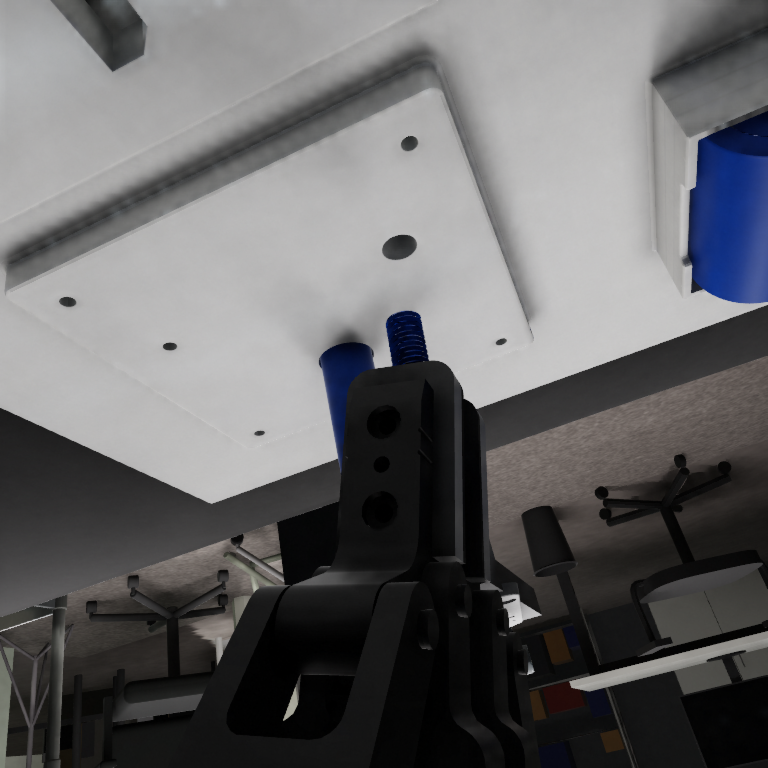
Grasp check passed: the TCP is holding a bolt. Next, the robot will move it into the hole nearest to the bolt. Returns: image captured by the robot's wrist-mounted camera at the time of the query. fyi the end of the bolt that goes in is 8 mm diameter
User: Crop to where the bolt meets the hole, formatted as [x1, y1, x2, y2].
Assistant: [260, 130, 500, 370]
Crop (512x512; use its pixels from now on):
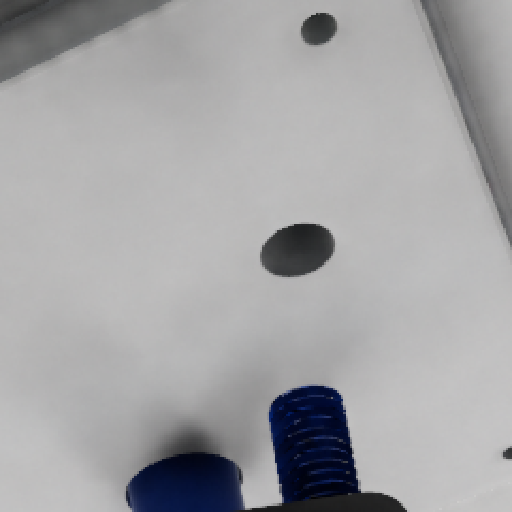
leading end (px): (305, 404)
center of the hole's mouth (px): (297, 251)
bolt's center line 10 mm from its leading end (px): (319, 485)
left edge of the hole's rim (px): (261, 261)
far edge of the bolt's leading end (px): (311, 425)
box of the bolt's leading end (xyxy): [267, 382, 342, 426]
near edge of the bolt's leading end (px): (298, 383)
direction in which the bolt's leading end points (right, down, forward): [-0.13, -0.87, 0.48]
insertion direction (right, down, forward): [-0.20, -0.84, 0.50]
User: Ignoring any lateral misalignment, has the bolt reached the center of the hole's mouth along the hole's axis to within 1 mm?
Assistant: no
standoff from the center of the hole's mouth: 0.0266 m
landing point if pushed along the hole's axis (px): (256, 220)
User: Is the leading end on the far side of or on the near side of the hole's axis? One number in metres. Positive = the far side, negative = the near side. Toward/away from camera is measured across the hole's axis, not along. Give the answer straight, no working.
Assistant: -0.0071
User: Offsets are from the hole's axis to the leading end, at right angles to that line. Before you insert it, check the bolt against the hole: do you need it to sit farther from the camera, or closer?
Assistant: Farther
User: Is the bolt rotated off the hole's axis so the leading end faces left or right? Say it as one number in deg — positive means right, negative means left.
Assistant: 4
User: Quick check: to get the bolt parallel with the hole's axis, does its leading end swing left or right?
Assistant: left
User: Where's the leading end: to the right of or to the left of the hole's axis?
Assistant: left
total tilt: 4°
